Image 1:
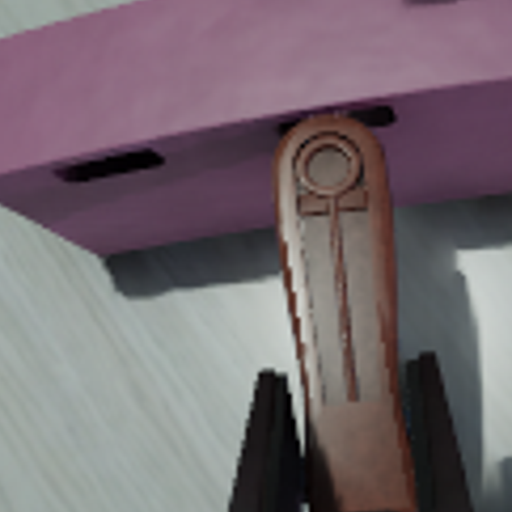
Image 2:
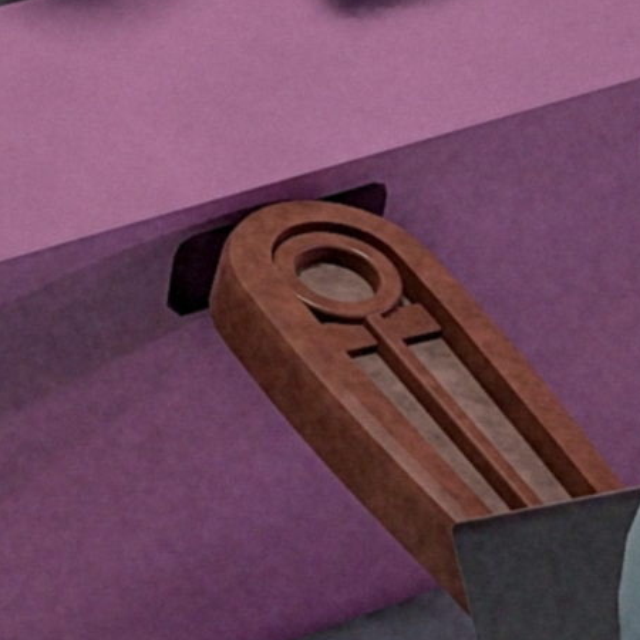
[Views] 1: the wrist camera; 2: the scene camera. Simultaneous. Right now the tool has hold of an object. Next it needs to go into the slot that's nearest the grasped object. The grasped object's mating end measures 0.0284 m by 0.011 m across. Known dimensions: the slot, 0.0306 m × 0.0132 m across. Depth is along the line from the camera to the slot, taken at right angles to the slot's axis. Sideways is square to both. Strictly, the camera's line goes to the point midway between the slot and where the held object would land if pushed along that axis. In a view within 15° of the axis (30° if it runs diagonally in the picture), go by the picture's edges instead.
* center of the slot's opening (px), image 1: (335, 123)
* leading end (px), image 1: (324, 119)
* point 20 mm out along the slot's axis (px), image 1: (342, 197)
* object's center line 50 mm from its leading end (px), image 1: (344, 313)
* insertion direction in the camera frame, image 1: [-0.09, -0.99, 0.10]
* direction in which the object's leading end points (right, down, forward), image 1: [-0.09, -0.99, 0.10]
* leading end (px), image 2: (269, 229)
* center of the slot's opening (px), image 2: (278, 249)
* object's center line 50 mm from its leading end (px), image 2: (496, 495)
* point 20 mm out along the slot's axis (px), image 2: (363, 351)
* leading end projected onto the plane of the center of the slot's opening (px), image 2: (268, 228)
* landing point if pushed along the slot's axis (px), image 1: (324, 119)
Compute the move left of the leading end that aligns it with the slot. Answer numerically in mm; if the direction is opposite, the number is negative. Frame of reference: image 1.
-3
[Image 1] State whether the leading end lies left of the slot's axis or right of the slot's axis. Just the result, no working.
left
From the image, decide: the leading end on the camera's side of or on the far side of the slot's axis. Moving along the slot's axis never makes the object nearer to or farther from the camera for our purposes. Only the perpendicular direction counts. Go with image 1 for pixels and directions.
camera's side
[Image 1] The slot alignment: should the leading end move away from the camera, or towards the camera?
away
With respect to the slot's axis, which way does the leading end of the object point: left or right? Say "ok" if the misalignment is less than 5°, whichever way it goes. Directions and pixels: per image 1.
ok
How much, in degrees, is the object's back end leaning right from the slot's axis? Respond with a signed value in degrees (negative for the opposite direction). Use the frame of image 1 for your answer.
0
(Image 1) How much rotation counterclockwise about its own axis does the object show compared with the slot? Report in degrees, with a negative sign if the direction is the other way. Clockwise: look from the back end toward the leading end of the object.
-7
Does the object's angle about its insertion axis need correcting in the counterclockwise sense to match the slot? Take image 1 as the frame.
Yes.
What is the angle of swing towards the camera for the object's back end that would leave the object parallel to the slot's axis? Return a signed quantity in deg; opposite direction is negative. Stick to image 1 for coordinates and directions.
0
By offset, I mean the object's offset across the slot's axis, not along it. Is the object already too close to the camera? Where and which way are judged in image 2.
Yes
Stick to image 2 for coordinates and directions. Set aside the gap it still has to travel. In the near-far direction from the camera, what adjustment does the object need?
Move it farther from the camera.
